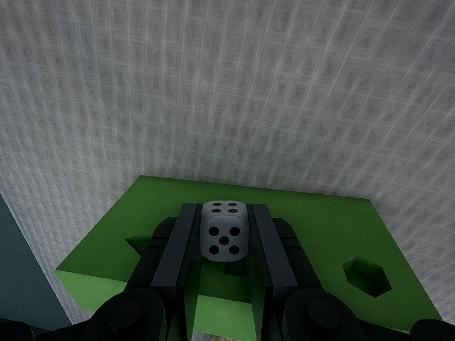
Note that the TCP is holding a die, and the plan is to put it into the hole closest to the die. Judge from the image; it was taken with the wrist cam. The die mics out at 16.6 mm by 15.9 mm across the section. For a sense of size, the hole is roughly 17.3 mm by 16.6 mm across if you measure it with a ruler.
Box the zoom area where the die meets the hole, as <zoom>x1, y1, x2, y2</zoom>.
<zoom>130, 150, 310, 330</zoom>
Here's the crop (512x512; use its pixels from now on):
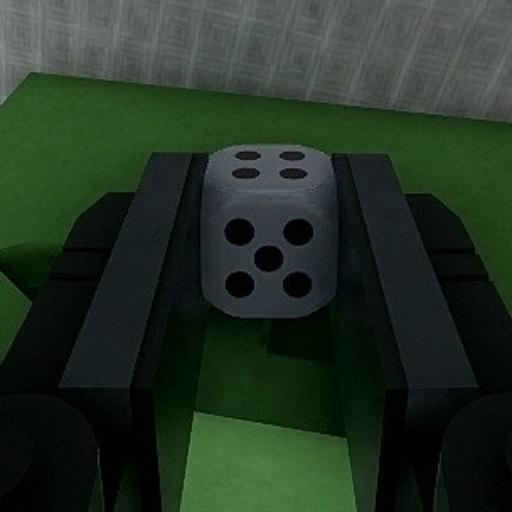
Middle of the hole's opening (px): [332, 304]
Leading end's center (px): [269, 283]
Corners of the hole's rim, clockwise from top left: [278, 247], [396, 264], [397, 374], [257, 351]
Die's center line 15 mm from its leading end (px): [269, 176]
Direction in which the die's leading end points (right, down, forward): [-0.01, 0.98, 0.22]
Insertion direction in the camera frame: [-0.01, 0.84, 0.54]
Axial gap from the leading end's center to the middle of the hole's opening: 4 mm
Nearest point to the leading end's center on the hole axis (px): [334, 283]
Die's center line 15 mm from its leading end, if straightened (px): [269, 201]
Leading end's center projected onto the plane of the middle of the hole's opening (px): [268, 304]
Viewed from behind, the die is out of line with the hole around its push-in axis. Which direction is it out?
Counterclockwise
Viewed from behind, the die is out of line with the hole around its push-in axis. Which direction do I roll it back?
Clockwise
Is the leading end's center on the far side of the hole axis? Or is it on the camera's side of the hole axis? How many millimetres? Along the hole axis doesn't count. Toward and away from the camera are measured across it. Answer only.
Camera's side, 1 mm
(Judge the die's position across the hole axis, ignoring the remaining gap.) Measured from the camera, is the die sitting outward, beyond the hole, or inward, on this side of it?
Inward
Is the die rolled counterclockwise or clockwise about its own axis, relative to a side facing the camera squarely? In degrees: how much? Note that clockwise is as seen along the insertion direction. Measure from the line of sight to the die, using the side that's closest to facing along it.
0°
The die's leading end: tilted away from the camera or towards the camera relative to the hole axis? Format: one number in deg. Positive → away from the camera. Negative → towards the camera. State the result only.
-20
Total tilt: 20°
